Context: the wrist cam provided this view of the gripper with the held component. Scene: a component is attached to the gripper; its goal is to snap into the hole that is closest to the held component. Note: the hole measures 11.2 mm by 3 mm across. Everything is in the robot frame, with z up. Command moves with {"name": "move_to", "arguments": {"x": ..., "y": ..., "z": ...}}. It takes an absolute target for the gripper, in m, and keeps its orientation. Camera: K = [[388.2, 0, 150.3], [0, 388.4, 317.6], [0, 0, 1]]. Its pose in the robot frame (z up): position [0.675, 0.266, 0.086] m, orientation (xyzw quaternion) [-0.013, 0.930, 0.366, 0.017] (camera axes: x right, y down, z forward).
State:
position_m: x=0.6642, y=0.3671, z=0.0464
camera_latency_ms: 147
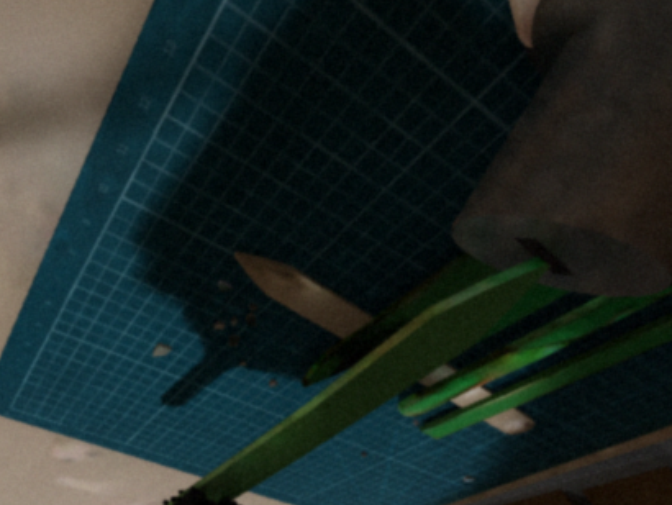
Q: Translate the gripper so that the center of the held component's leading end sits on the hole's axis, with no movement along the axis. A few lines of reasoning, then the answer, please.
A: Now at x=0.6642, y=0.3671, z=0.0464
Move by x=-0.0002, y=0.0005, z=-0.0005
x: 0.6642 - 0.0002 = 0.6640
y: 0.3671 + 0.0005 = 0.3676
z: 0.0464 - 0.0005 = 0.0459
=> {"name": "move_to", "arguments": {"x": 0.6640, "y": 0.3676, "z": 0.0459}}

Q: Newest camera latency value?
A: 147 ms
